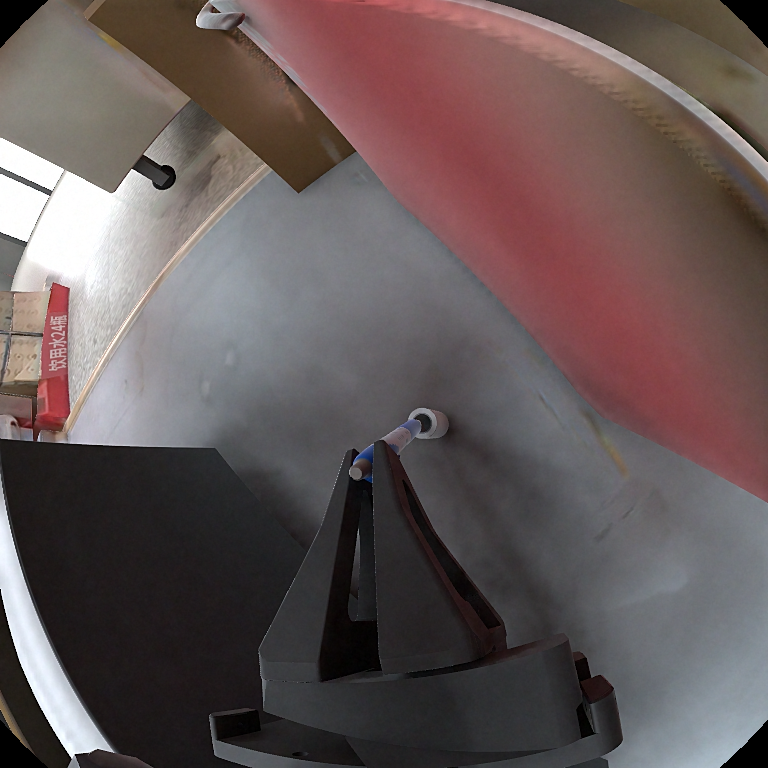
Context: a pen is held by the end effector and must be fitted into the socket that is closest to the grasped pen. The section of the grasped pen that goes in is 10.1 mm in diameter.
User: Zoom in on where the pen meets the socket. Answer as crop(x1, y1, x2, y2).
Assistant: crop(370, 370, 470, 470)
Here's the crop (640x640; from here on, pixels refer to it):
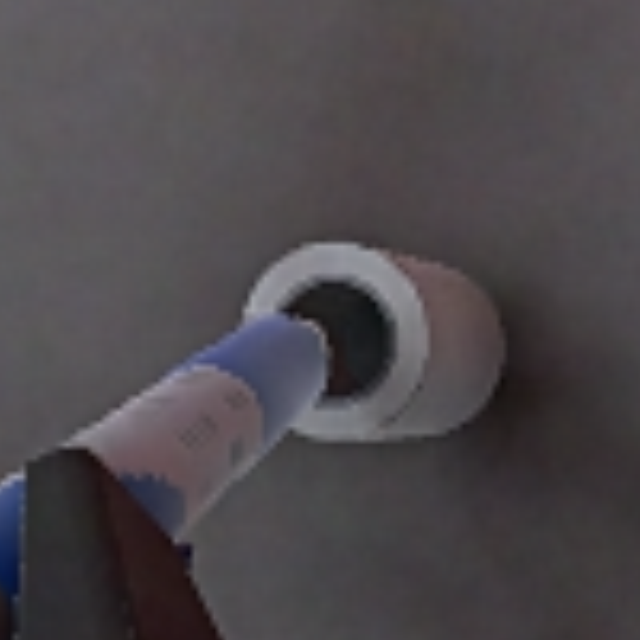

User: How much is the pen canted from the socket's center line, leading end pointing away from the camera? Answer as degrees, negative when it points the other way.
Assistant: 9.7

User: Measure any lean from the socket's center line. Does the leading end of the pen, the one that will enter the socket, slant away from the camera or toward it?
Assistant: away

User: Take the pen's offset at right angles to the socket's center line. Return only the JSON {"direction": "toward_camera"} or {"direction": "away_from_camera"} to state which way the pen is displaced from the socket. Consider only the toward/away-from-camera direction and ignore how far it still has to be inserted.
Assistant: {"direction": "away_from_camera"}

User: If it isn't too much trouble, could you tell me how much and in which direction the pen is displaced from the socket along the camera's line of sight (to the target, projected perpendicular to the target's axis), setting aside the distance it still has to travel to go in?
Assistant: 1.9 mm away from the camera

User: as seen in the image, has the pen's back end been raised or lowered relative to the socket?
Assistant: it's been lowered.

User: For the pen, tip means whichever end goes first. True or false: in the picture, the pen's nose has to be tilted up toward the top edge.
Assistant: False

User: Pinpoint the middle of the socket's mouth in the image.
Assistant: (332, 340)

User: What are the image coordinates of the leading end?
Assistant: (306, 342)

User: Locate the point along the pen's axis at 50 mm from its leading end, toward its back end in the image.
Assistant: (227, 409)

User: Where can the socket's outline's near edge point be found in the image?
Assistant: (390, 346)

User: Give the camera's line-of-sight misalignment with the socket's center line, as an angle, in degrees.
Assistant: 16.1 deg

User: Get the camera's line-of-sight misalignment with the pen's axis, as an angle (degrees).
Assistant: 10.2 deg

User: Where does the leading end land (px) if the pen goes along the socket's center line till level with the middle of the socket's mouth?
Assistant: (315, 343)
